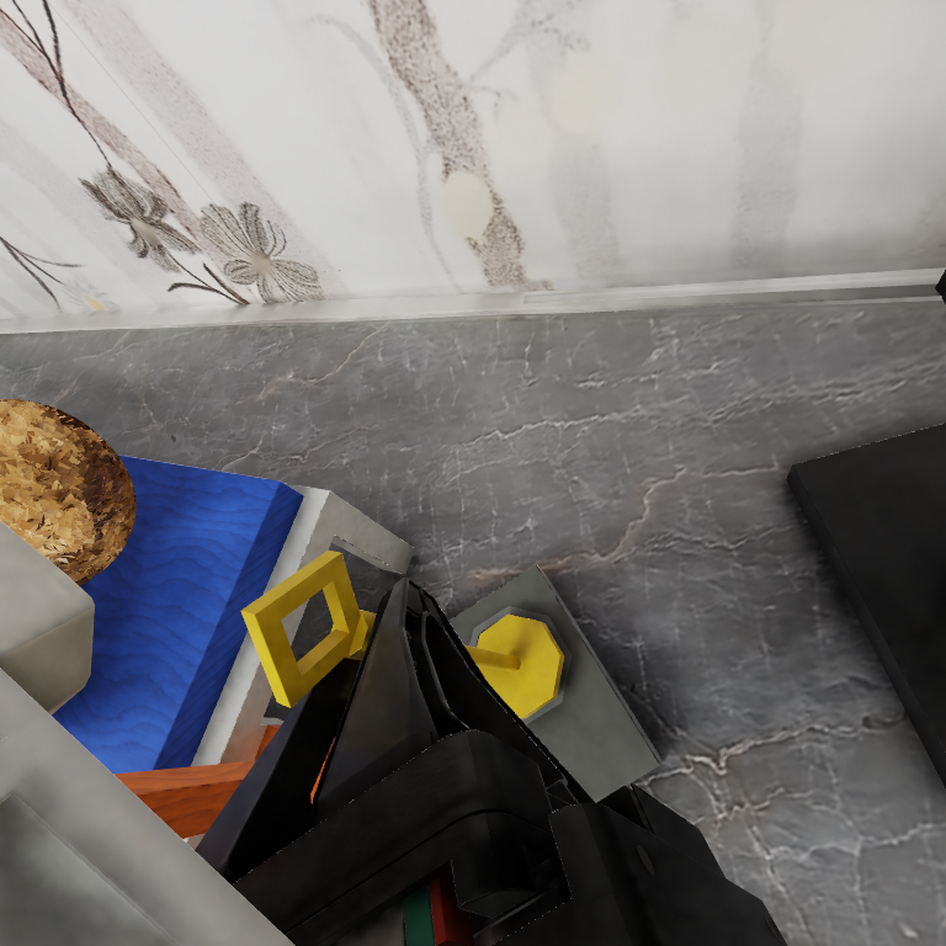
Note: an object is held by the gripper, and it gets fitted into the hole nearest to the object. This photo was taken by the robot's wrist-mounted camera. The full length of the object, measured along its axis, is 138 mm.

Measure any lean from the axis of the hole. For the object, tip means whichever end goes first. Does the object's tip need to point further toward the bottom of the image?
Yes

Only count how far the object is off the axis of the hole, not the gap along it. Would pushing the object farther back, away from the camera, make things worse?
No

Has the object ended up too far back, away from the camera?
No

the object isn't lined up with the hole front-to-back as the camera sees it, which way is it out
forward, toward the camera

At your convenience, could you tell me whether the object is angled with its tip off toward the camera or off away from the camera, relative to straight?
Toward
